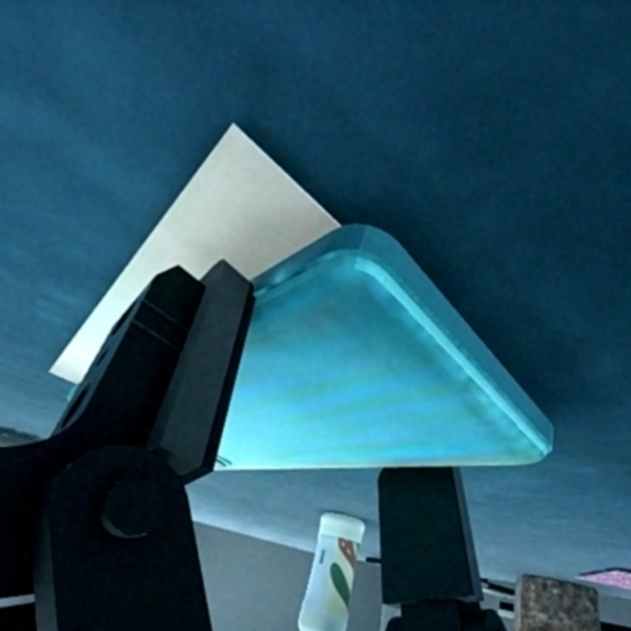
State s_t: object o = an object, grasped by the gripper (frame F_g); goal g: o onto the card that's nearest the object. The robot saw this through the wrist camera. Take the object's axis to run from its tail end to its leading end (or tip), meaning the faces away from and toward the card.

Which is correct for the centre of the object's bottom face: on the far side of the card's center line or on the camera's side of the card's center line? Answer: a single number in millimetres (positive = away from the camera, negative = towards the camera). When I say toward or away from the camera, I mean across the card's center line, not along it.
0.1

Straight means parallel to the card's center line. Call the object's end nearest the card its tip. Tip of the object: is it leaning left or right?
Right.

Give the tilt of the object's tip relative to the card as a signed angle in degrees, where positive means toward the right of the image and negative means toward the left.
+4°

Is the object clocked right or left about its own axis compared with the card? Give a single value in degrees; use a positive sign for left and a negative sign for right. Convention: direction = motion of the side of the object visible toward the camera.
-2

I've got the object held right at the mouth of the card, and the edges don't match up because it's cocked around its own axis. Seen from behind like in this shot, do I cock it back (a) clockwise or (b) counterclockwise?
b

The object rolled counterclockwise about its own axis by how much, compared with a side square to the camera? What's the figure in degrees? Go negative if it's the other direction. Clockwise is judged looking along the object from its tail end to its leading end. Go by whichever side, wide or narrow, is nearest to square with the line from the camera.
-25
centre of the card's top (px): (240, 391)
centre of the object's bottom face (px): (238, 403)
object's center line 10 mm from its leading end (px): (226, 432)
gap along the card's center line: 4.2 mm
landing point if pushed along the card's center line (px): (242, 392)
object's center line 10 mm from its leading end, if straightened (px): (228, 432)
